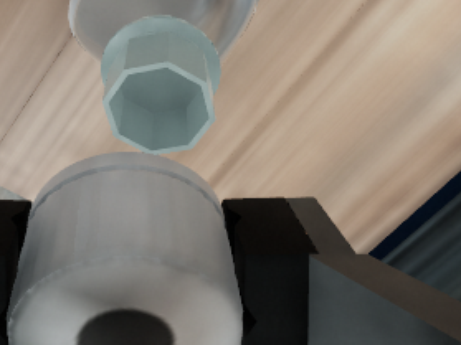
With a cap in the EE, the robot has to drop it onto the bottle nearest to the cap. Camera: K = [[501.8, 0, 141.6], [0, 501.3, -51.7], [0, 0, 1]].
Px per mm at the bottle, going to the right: 4.4
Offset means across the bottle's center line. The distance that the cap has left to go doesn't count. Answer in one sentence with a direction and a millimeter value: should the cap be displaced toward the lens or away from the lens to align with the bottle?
It should be displaced 3.5 mm away from the lens.
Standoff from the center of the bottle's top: 34.4 mm
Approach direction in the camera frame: [0.06, -0.34, 0.94]
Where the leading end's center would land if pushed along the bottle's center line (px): (139, 96)
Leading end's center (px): (126, 226)
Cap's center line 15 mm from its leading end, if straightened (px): (117, 321)
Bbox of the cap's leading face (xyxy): [29, 149, 223, 293]
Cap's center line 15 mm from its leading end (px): (125, 323)
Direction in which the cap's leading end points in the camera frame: [-0.02, -0.35, 0.94]
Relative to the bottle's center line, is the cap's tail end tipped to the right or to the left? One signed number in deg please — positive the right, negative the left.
+4
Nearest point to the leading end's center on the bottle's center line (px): (153, 244)
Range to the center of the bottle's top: 12.1 cm
